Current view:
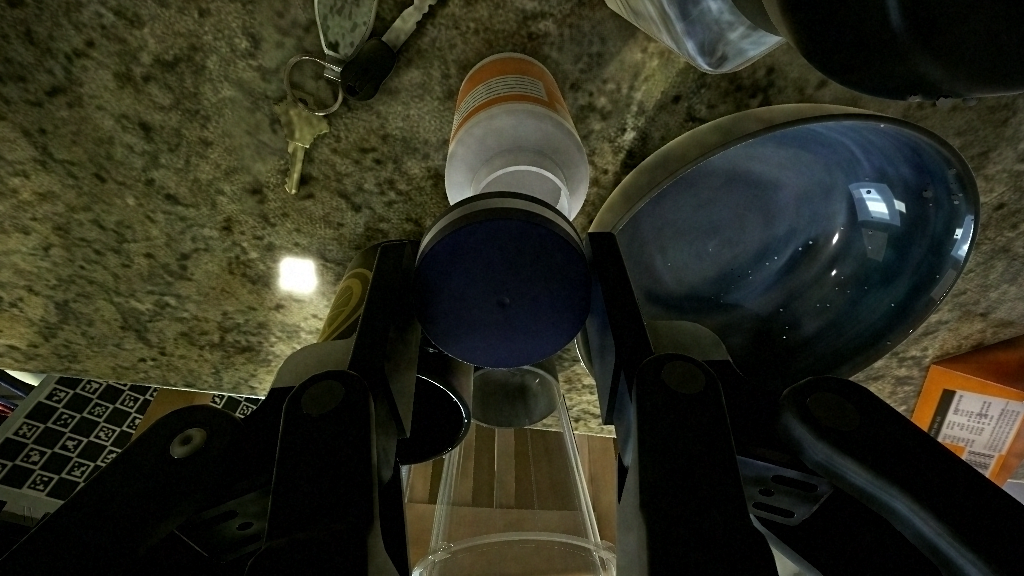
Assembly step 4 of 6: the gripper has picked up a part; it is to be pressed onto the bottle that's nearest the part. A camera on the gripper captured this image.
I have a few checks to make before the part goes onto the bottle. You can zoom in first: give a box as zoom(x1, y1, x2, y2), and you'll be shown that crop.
zoom(350, 90, 730, 470)
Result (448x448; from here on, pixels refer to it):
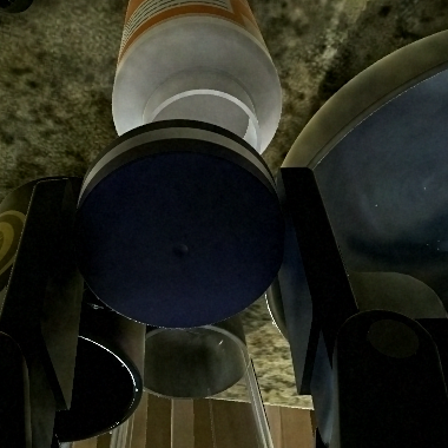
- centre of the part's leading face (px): (179, 212)
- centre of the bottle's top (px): (201, 146)
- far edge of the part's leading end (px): (186, 289)
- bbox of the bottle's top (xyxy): [140, 88, 261, 195]
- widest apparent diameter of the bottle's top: 121 px
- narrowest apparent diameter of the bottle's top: 106 px
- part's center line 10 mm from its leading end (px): (180, 239)
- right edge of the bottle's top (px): (262, 141)
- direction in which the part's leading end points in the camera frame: [-0.04, -0.54, 0.84]
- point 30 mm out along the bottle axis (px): (208, 215)
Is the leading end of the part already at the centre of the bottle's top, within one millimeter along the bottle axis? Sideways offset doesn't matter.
no
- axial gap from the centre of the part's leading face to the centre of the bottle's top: 35.9 mm
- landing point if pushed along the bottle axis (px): (175, 128)
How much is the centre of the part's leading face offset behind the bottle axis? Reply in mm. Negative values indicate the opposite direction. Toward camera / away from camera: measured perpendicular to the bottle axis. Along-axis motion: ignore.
-5.8
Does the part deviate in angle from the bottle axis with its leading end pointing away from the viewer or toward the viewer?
away
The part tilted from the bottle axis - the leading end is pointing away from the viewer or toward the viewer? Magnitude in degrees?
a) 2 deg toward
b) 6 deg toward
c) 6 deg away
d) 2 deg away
c
